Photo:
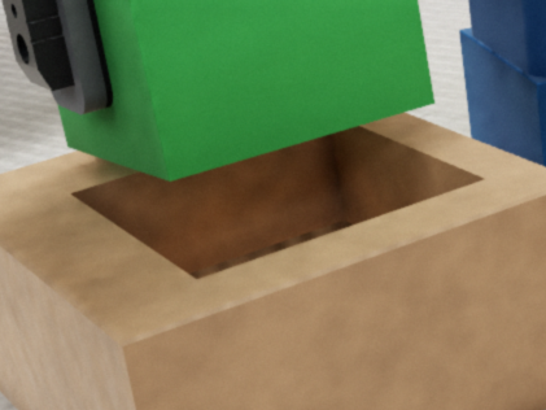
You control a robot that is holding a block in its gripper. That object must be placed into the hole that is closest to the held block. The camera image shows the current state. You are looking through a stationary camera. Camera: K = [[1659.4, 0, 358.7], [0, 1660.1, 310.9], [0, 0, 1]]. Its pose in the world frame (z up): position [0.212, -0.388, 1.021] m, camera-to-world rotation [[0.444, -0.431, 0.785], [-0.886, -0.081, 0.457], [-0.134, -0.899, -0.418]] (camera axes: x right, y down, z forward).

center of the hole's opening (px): (270, 186)
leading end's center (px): (244, 125)
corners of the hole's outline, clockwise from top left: (69, 193), (328, 112), (485, 179), (196, 279)
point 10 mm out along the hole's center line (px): (262, 142)
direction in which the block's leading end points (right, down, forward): [0.18, 0.93, 0.31]
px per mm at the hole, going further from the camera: 1.6
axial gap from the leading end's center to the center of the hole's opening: 7.9 mm
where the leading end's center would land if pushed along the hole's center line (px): (250, 159)
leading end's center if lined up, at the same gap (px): (264, 152)
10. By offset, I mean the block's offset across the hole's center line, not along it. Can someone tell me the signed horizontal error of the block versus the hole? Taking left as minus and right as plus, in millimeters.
-3.3 mm
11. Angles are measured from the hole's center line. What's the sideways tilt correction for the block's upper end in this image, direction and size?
Right, 2°
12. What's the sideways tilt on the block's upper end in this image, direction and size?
Left, 2°
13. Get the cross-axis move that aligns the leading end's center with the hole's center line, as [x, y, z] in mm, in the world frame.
[-15.0, -13.7, 0.0]
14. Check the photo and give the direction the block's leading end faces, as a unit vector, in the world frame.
[-0.08, -0.09, -0.99]
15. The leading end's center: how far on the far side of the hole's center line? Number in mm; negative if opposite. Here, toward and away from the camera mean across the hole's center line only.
20.0
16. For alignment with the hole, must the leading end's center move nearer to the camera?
yes
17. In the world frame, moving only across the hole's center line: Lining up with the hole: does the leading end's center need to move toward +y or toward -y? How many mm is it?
13.7 mm -y
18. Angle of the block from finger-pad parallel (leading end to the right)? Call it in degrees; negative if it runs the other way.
0
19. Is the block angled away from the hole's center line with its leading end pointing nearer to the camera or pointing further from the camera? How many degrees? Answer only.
7° nearer
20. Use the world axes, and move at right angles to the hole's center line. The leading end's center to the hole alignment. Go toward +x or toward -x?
-x
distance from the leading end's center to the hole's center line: 20.3 mm
